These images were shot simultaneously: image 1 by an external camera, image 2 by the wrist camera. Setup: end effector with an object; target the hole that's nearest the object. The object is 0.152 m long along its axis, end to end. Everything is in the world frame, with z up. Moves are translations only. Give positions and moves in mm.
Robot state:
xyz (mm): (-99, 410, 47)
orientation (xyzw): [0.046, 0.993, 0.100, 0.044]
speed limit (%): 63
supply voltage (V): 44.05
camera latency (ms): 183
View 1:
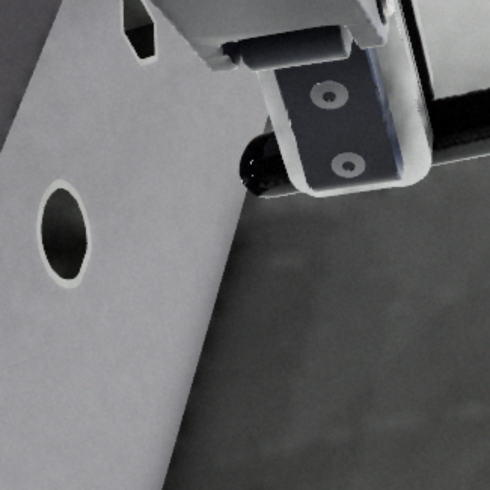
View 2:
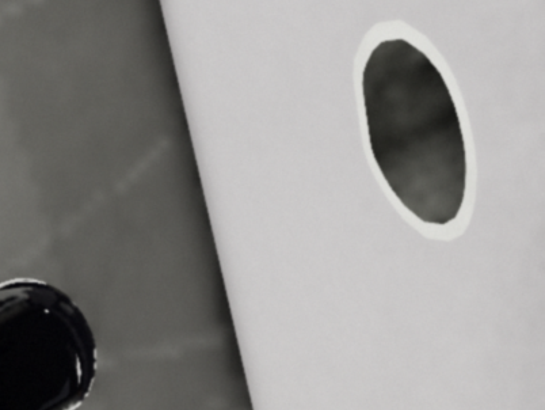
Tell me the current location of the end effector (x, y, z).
(-99, 410, 47)

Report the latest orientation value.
[0.046, 0.993, 0.100, 0.044]

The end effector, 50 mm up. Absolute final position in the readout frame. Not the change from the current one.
(-99, 410, 97)
